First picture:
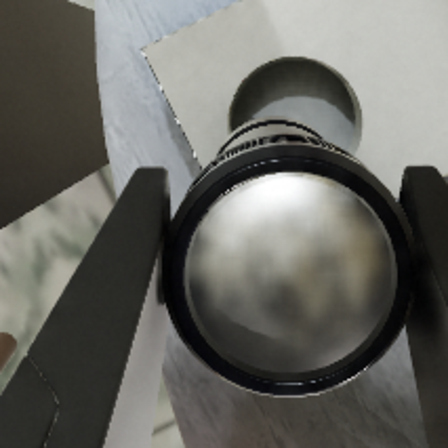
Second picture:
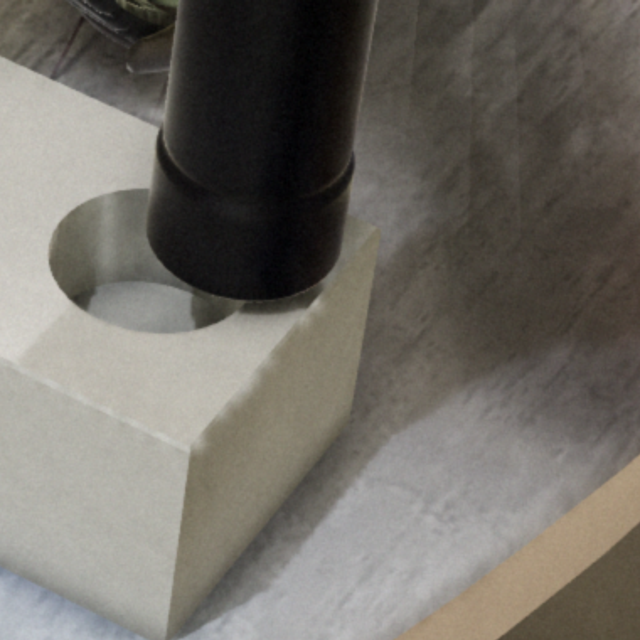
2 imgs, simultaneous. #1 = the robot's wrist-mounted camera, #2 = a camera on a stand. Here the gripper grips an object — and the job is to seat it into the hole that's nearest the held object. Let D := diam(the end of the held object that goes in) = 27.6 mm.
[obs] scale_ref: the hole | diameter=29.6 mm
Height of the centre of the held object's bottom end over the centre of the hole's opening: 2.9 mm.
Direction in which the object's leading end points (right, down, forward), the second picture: [-0.09, 0.72, 0.69]
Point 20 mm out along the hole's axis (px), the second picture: [166, 153]
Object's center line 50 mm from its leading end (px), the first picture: [280, 212]

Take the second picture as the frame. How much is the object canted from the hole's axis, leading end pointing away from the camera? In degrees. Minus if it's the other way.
-1
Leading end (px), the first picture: [275, 179]
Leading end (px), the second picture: [243, 236]
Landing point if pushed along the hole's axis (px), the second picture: [241, 251]
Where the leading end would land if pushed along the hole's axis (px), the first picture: [275, 178]
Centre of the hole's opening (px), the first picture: [295, 124]

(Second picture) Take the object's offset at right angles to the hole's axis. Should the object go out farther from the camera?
No

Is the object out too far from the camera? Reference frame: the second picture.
Yes
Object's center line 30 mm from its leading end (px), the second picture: [267, 72]
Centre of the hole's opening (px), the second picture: [153, 259]
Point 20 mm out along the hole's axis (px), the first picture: [298, 129]
